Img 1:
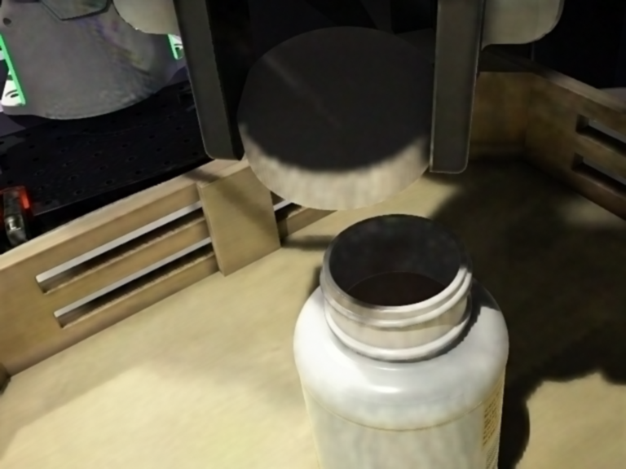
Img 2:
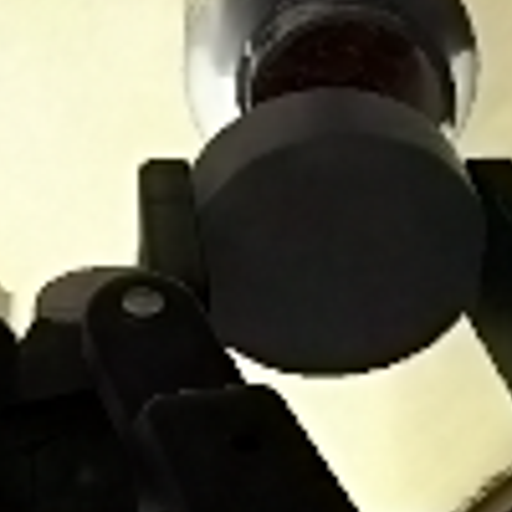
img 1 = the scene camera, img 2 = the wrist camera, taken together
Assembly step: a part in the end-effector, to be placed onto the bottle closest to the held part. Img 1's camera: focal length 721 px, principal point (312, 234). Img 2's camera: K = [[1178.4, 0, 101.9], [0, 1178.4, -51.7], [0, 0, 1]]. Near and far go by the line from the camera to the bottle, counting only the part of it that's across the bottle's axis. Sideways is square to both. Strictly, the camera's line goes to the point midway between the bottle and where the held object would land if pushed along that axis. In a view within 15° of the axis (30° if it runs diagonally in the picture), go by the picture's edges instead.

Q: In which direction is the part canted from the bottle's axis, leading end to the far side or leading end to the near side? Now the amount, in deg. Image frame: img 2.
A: near side, 15.4°
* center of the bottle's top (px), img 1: (394, 258)
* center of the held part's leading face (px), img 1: (340, 131)
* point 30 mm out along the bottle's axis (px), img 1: (387, 156)
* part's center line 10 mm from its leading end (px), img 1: (337, 97)
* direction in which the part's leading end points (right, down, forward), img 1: [0.11, 0.56, 0.82]
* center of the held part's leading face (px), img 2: (322, 212)
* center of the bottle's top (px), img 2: (349, 111)
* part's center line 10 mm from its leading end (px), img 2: (335, 258)
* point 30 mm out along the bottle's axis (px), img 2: (378, 171)
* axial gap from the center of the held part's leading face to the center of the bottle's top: 38.3 mm
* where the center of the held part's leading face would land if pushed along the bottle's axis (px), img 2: (296, 128)
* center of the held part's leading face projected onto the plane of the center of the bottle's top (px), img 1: (355, 265)
